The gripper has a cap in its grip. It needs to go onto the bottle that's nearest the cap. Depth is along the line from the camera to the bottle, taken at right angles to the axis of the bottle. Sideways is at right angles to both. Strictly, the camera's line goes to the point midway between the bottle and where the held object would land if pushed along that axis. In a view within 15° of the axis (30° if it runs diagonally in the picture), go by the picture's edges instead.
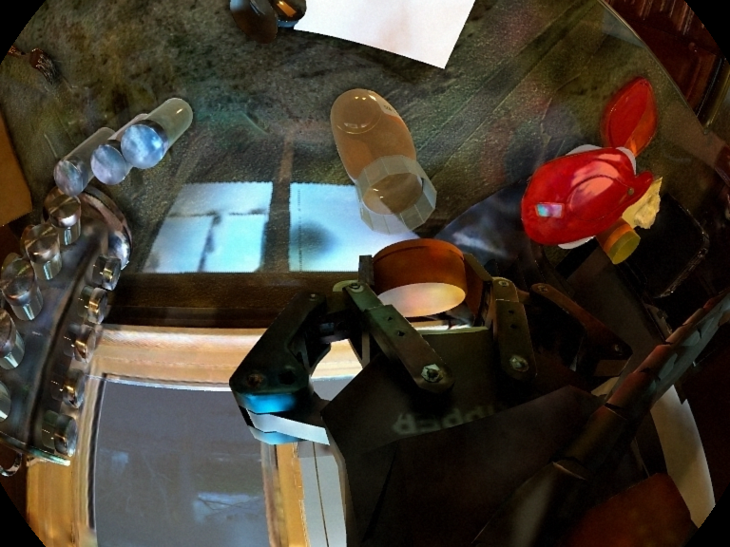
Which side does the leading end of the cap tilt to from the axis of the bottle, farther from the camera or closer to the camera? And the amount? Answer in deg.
8 degrees closer
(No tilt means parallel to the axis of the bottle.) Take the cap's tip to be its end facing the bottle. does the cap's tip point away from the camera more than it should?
no
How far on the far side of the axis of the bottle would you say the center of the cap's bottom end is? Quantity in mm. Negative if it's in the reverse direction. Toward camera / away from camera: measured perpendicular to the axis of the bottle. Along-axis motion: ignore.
20.0
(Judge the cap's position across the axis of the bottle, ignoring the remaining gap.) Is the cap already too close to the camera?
No
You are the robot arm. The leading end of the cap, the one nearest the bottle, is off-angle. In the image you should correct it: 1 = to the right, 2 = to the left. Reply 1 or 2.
2
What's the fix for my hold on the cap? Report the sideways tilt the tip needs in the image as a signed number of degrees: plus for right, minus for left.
-13°
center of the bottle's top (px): (399, 205)
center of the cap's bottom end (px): (416, 263)
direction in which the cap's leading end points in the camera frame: [-0.01, -0.88, 0.47]
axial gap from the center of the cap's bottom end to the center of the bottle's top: 29.9 mm
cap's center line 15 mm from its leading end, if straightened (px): (424, 283)
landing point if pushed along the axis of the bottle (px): (403, 229)
